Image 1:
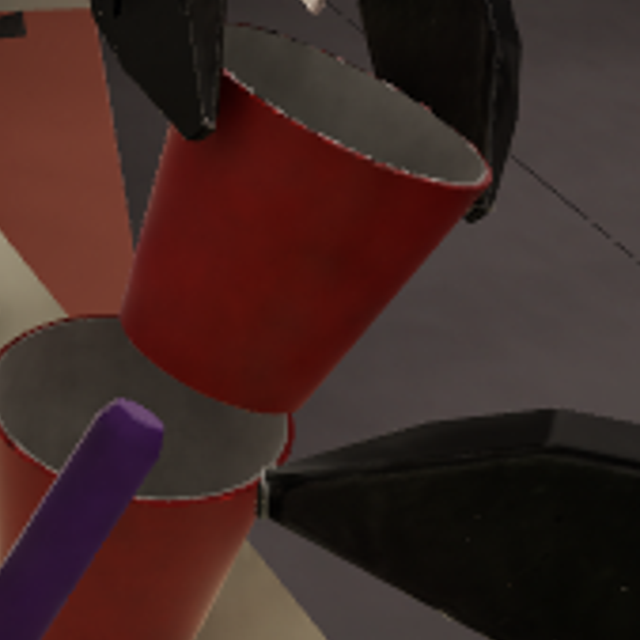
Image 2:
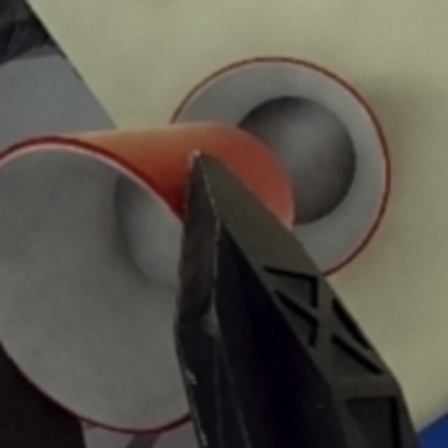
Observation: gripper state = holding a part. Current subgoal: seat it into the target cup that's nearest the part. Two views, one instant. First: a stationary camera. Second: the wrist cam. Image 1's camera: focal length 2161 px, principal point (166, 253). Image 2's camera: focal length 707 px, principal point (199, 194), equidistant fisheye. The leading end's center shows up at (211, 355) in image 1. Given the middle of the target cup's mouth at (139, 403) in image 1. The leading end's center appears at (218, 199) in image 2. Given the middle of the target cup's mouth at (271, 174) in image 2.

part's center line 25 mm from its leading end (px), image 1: (276, 231)
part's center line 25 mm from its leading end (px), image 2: (159, 241)
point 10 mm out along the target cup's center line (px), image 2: (265, 179)
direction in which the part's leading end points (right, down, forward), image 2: [0.47, -0.31, 0.83]
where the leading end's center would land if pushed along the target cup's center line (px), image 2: (227, 194)
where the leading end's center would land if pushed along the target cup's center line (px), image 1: (202, 401)
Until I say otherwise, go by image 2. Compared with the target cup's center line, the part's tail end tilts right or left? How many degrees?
14.3° left
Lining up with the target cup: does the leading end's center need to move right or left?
right
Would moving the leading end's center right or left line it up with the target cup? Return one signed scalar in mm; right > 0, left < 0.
10.3
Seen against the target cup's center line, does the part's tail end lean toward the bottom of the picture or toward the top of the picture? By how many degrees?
11.6° down
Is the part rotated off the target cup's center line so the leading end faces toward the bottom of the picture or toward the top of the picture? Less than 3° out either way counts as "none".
up
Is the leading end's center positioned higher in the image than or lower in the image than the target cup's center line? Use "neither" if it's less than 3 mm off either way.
lower
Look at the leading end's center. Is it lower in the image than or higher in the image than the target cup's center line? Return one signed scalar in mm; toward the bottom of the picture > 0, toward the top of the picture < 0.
4.8
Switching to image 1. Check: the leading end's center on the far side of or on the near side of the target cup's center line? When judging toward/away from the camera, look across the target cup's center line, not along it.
far side
